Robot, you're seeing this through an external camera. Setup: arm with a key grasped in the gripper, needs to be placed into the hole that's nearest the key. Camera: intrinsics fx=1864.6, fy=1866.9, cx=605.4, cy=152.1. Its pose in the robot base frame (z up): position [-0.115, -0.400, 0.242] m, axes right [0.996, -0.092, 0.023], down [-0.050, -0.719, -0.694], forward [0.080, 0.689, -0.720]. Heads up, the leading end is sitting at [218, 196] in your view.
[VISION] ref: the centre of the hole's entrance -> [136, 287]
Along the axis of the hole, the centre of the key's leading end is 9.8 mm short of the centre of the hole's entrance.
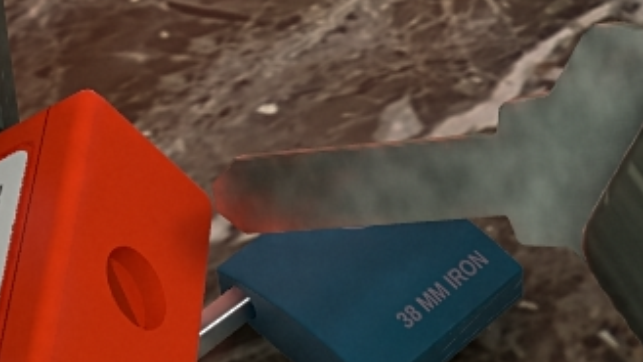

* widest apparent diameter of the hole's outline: 91 px
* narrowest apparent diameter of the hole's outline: 49 px
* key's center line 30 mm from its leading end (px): [518, 171]
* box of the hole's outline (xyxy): [106, 246, 165, 330]
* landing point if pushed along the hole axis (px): [134, 237]
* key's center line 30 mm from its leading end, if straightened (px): [494, 62]
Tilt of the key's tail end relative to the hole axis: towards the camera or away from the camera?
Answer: towards
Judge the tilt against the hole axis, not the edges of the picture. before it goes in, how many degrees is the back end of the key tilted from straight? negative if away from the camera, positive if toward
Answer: +4°
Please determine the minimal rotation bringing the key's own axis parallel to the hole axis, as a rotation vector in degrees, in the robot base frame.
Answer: [-8, -11, 13]
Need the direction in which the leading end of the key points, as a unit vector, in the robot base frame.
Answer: [-0.91, 0.26, -0.32]
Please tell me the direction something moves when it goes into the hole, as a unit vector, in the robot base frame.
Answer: [-0.86, 0.00, -0.51]
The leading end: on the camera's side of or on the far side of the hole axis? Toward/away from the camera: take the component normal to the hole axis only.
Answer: far side
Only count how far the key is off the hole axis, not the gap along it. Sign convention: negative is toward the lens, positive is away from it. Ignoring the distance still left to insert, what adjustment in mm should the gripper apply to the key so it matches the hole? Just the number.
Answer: -3.6
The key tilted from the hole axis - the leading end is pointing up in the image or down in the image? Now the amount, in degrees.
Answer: up, 18 degrees
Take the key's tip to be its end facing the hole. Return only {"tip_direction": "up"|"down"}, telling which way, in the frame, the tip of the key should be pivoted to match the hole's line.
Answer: {"tip_direction": "down"}
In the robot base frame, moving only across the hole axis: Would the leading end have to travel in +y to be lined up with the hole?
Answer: no
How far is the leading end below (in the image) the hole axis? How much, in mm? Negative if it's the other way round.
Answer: -4.3
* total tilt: 19 degrees
